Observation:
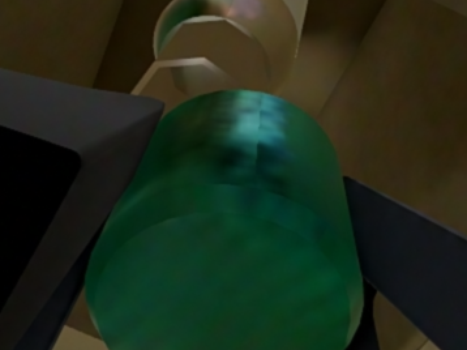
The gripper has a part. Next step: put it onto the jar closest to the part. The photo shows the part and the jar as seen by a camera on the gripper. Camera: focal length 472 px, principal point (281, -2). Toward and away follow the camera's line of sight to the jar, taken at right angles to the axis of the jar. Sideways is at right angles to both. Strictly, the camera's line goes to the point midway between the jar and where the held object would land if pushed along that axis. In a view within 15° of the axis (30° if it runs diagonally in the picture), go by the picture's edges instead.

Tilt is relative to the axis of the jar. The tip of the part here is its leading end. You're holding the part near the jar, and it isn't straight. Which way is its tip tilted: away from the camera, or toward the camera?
away
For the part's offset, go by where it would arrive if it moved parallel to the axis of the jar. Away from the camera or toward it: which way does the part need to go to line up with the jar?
away
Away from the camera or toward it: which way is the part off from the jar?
toward
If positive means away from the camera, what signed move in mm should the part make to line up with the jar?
+8 mm
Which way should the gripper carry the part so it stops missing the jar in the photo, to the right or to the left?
It should carry it to the left.
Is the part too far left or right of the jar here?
right
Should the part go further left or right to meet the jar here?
left
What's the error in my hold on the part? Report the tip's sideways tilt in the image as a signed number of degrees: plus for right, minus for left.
-5°
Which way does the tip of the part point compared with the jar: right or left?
Left
